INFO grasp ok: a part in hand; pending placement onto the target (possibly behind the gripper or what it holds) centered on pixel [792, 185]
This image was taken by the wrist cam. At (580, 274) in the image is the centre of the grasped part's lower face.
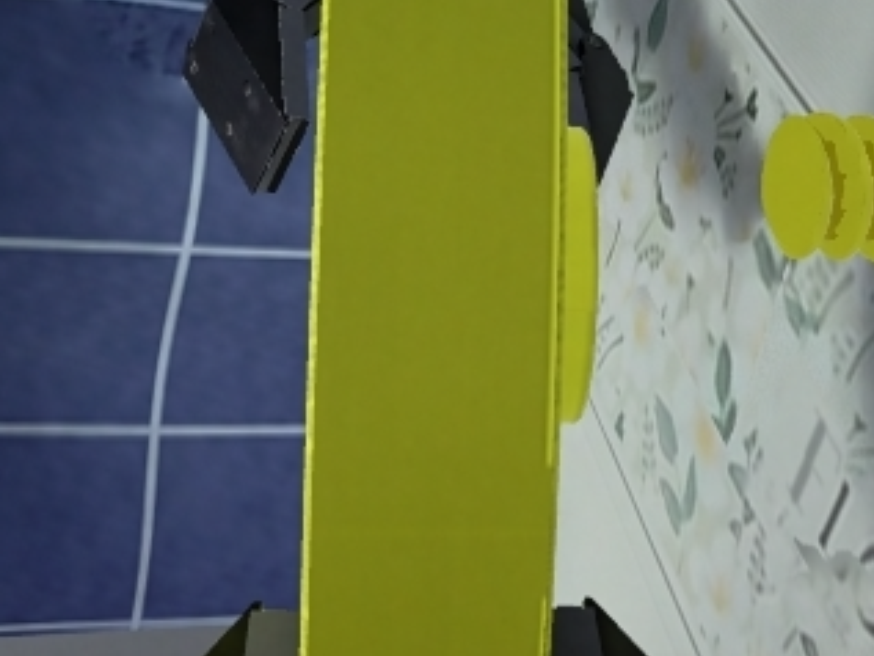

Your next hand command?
Tilt the part's rear end 15° toward the viewer, pivoting on its leading end. Move the part 13.8 mm toward the top of the picture and 2.1 mm toward the viewer. Then slide it straight on.
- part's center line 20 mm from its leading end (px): (437, 271)
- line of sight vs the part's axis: 83°
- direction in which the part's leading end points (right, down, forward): [0.99, 0.03, 0.12]
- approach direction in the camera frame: [0.93, 0.06, 0.37]
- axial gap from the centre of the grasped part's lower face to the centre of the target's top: 32.2 mm
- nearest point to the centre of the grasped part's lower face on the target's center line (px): (589, 175)
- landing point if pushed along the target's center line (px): (782, 279)
